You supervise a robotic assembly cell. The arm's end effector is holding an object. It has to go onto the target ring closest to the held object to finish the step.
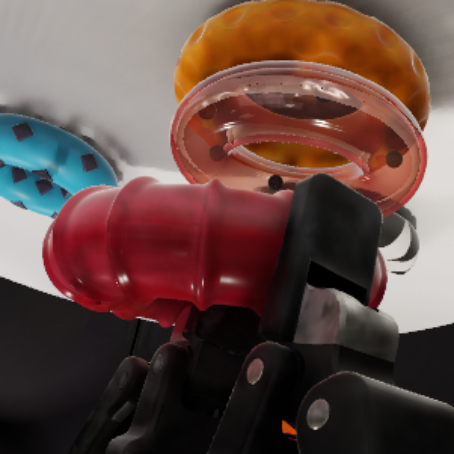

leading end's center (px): (219, 222)
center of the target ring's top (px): (291, 188)
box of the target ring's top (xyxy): [180, 126, 405, 231]
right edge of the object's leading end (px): (353, 233)
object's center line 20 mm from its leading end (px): (211, 289)
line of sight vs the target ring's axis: 64.6°
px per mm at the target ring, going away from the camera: 1.4
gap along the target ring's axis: 16.6 mm
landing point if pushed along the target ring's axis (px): (230, 173)
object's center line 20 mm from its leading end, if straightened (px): (204, 286)
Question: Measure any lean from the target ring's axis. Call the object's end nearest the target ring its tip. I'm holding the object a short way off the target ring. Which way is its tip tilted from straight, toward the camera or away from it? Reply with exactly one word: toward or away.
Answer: toward
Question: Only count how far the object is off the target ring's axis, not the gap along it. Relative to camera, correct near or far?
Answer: Far
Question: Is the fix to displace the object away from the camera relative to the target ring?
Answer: Yes
